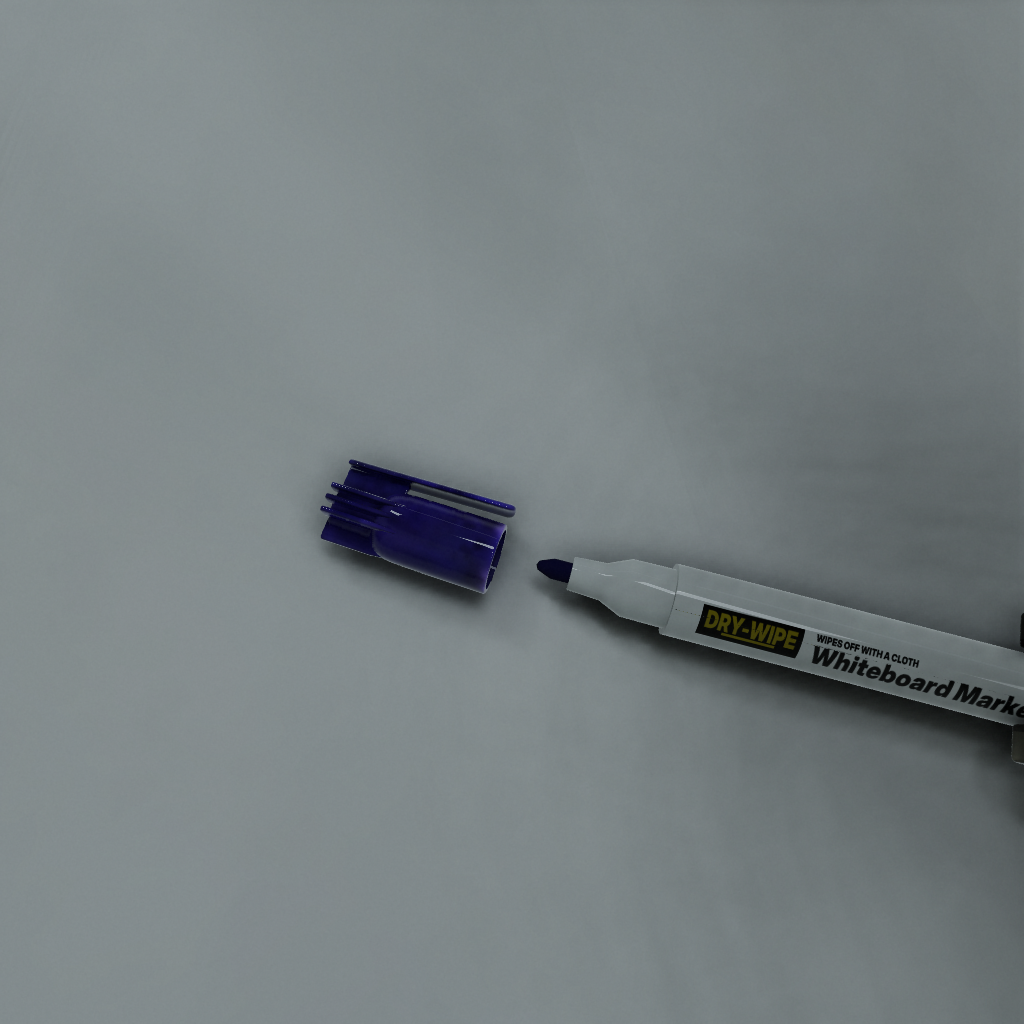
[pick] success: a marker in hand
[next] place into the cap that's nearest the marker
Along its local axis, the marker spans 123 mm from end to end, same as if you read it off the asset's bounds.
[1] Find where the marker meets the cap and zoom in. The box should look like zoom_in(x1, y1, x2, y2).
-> zoom_in(440, 440, 660, 660)
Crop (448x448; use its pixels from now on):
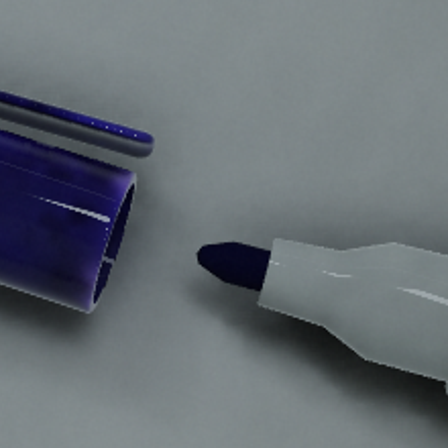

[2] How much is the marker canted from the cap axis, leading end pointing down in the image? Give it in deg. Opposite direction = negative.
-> +3.6

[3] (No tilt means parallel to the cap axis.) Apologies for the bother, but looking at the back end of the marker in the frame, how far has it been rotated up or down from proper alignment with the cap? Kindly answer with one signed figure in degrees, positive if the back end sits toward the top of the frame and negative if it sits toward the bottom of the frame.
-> +3.6°

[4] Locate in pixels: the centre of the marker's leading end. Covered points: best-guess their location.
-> (196, 253)

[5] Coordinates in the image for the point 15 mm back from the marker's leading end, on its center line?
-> (336, 289)

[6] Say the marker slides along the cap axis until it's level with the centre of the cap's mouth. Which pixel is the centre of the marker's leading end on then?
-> (118, 227)

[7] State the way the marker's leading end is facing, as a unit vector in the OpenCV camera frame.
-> [-0.97, -0.24, 0.09]

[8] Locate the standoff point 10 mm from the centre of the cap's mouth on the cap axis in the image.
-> (204, 273)

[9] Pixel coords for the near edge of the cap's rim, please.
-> (107, 241)

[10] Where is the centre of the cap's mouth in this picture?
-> (113, 243)

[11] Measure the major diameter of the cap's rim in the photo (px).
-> 126

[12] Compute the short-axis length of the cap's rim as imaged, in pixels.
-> 13

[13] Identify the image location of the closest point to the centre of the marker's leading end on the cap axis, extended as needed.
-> (191, 268)
